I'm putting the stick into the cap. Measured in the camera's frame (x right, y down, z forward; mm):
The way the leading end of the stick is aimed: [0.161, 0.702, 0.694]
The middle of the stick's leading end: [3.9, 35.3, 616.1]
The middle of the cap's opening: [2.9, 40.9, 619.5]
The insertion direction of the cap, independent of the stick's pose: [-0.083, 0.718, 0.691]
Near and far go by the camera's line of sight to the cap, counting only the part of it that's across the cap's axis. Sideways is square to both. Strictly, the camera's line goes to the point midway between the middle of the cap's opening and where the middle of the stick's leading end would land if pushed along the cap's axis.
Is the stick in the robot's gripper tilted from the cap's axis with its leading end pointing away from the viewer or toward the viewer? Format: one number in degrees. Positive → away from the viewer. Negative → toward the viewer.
2

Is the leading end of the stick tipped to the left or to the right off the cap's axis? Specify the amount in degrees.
Right, 14 degrees

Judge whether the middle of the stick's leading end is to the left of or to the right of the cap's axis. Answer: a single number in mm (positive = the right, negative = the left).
0

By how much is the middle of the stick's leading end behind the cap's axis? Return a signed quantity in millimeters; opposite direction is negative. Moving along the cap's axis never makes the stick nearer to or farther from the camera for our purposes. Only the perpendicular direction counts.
1
